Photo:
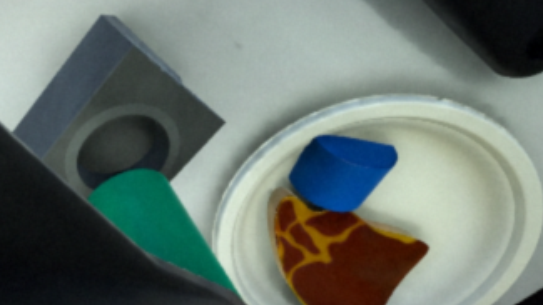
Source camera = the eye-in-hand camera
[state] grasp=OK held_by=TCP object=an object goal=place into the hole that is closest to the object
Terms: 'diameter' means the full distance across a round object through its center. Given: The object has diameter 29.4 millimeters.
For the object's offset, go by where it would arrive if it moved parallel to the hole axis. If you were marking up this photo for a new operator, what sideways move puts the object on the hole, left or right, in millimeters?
Right, 6 mm
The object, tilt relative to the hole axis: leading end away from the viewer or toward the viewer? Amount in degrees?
toward, 6°
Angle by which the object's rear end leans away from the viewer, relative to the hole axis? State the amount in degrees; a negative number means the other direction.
+6
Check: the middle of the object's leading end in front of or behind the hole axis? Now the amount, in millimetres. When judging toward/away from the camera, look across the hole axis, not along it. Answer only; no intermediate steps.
behind, 10 mm
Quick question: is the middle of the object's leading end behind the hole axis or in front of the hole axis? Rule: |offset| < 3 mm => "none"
behind
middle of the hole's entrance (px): (125, 157)
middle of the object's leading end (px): (127, 202)
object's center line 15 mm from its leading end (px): (145, 241)
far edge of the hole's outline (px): (139, 187)
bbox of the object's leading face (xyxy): [82, 168, 168, 232]
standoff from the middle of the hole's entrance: 8 mm
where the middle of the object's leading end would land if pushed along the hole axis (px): (119, 185)
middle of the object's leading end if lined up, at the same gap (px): (133, 173)
